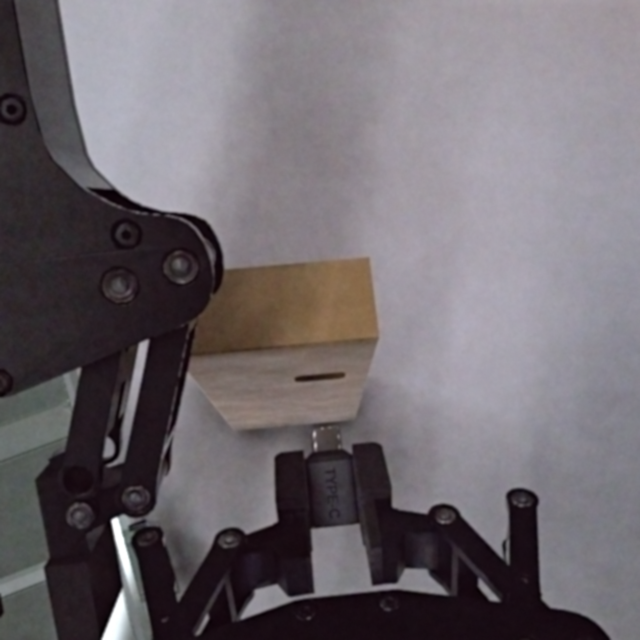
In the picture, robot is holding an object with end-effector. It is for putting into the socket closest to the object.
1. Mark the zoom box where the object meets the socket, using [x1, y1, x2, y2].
[180, 320, 440, 580]
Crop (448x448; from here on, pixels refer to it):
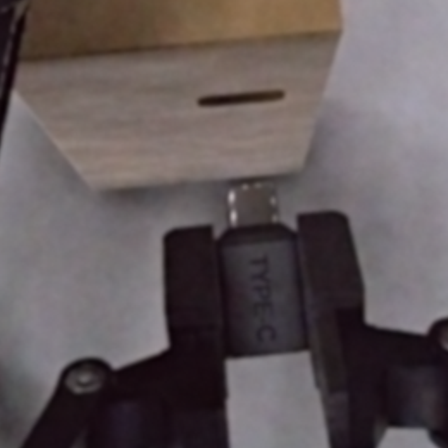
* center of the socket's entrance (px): (241, 98)
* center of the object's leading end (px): (250, 185)
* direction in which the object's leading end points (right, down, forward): [-0.10, -0.93, 0.35]
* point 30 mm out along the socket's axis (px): (258, 285)
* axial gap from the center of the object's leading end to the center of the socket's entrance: 14.6 mm
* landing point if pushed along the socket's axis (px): (241, 95)
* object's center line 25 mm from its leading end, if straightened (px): (265, 349)
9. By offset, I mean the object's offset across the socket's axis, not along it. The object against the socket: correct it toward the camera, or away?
away
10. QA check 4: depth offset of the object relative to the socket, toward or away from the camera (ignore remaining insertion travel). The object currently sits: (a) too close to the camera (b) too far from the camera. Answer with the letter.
a
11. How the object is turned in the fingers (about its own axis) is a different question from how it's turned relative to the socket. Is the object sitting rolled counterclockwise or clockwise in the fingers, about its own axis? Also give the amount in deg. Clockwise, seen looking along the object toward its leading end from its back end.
0 degrees
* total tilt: 3 degrees
